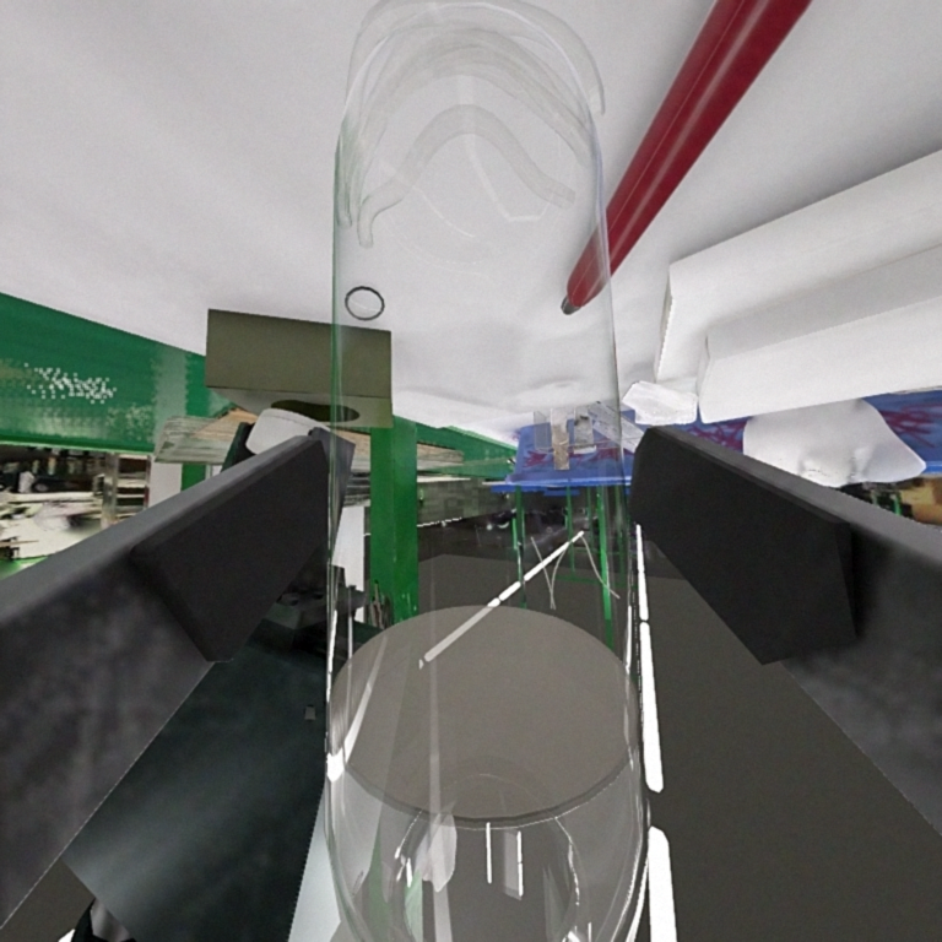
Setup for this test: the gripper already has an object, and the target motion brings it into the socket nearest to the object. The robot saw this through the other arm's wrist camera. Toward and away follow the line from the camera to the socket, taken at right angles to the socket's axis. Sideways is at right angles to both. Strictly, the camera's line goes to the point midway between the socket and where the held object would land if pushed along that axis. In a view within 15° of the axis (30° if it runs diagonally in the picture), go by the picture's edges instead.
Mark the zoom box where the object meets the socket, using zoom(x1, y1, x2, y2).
zoom(170, 340, 380, 550)
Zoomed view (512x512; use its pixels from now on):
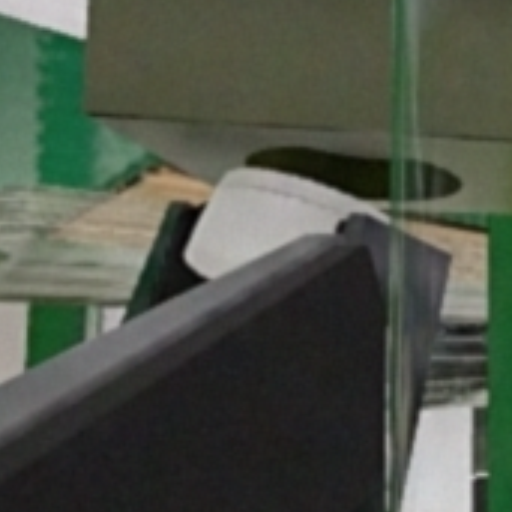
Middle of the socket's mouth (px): [361, 177]
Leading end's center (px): [328, 217]
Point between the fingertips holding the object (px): [313, 232]
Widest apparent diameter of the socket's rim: 219 px
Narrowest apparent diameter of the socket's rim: 51 px
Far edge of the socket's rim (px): [358, 200]
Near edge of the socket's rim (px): [363, 148]
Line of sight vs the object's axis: 73°
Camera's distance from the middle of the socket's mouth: 17.6 cm
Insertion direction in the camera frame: [-0.03, -1.00, 0.08]
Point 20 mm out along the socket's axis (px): [359, 265]
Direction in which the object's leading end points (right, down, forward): [0.20, -0.93, 0.32]
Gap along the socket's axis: 0.0103 m
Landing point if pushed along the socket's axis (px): [329, 171]
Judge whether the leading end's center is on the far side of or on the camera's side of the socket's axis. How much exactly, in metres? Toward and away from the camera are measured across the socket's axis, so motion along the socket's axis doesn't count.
Unclear from this view: somewhere between 0.0110 m to the camera's side and 0.0000 m. A closer look or another angle would help.
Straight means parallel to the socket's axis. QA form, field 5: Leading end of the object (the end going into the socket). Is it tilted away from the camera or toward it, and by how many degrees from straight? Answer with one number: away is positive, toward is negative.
6°
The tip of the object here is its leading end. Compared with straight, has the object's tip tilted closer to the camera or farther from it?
Farther from the camera.
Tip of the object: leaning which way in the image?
Right
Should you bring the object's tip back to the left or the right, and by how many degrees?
The left, 18°
